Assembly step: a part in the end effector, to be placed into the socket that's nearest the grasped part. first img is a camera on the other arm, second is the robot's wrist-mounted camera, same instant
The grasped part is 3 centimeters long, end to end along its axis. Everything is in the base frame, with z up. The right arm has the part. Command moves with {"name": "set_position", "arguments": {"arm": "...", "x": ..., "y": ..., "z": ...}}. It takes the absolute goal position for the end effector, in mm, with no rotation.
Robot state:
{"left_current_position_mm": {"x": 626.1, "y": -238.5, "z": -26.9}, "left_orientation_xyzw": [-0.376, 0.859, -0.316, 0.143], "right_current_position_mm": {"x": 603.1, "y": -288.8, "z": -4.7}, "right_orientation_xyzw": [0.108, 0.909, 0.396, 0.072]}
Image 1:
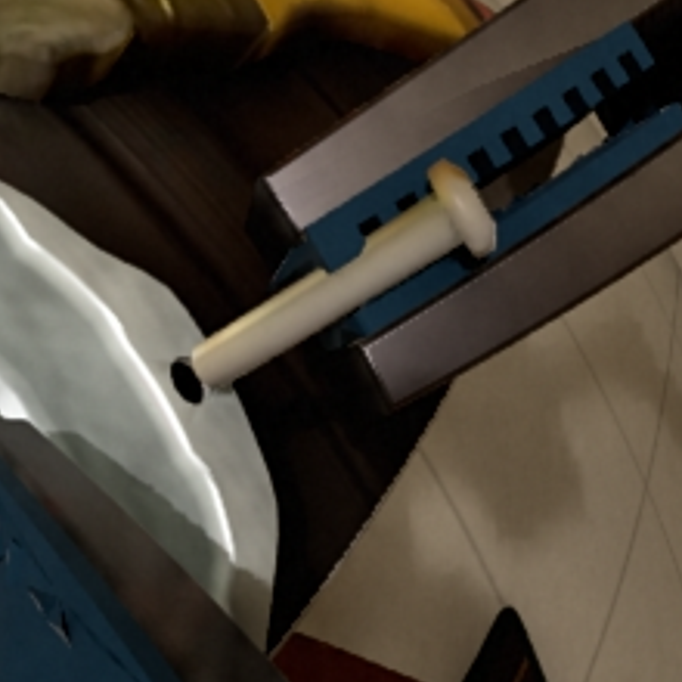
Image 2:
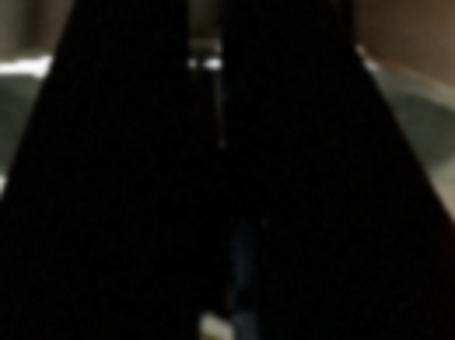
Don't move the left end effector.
{"name": "set_position", "arguments": {"arm": "left", "x": 626.1, "y": -238.5, "z": -26.9}}
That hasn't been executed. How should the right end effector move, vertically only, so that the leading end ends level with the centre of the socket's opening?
{"name": "set_position", "arguments": {"arm": "right", "x": 603.1, "y": -288.8, "z": -6.6}}
